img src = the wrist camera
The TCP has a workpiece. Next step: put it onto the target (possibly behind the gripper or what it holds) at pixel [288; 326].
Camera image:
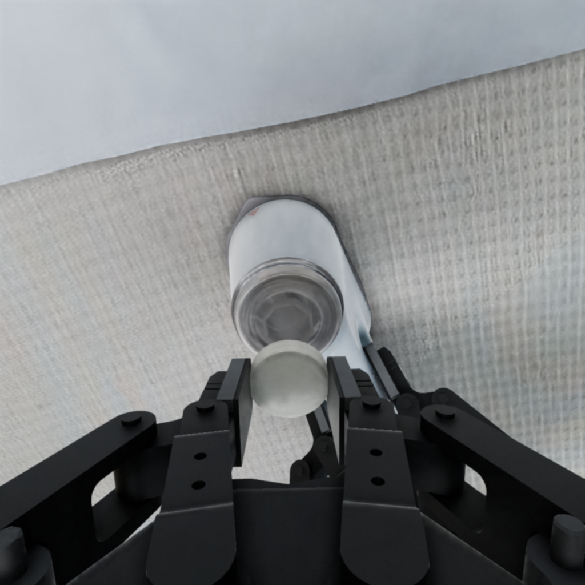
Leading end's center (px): x=289, y=373
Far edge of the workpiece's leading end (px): x=290, y=404
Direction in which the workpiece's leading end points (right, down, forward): [-0.02, -0.40, 0.92]
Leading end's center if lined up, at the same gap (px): x=289, y=369
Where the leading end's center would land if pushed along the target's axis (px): x=287, y=329
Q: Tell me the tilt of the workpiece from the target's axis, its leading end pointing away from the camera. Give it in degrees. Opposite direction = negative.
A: 0
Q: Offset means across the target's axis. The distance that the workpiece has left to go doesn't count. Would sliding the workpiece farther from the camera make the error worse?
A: Yes
